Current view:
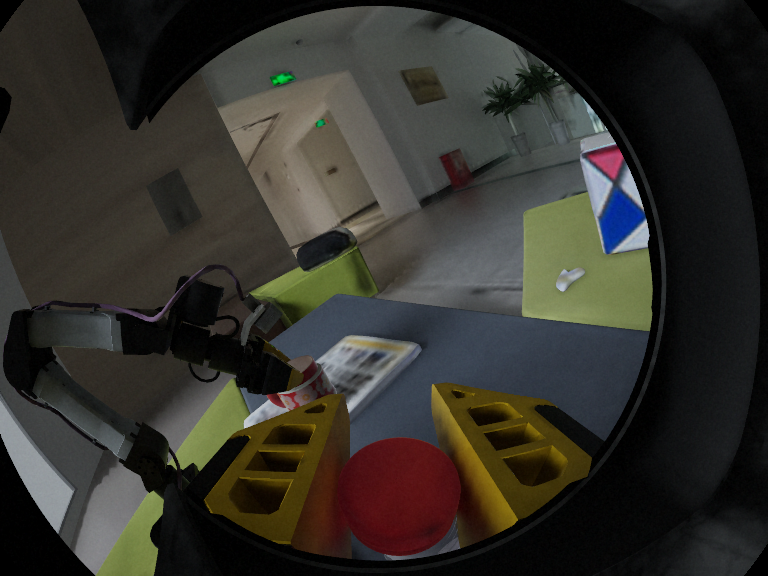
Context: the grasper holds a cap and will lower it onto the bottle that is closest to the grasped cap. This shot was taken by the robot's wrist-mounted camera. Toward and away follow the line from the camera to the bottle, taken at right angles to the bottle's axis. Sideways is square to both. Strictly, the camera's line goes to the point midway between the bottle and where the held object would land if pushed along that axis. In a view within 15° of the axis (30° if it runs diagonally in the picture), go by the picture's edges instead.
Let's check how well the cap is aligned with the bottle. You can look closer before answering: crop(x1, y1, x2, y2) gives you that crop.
crop(310, 396, 490, 576)
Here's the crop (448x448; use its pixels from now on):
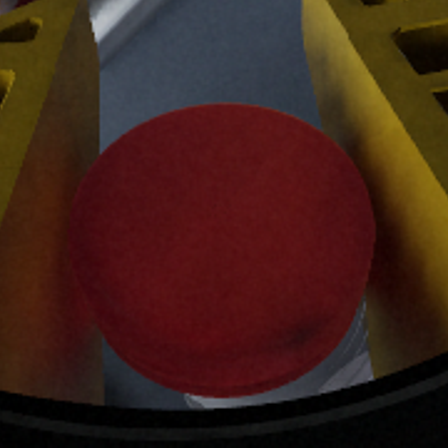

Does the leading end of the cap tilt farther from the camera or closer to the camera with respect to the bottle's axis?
Farther

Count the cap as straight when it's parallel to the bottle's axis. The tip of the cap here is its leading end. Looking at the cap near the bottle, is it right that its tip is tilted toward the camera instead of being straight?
No

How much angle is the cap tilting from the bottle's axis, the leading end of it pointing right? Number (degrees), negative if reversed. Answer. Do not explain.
-15
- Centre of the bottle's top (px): [250, 300]
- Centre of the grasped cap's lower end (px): [225, 277]
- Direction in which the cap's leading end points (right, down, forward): [0.07, 0.89, 0.44]
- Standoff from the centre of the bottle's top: 7.1 mm
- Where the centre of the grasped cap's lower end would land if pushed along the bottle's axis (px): [249, 300]
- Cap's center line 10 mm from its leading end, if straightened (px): [186, 238]
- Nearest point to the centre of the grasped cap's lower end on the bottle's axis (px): [225, 276]
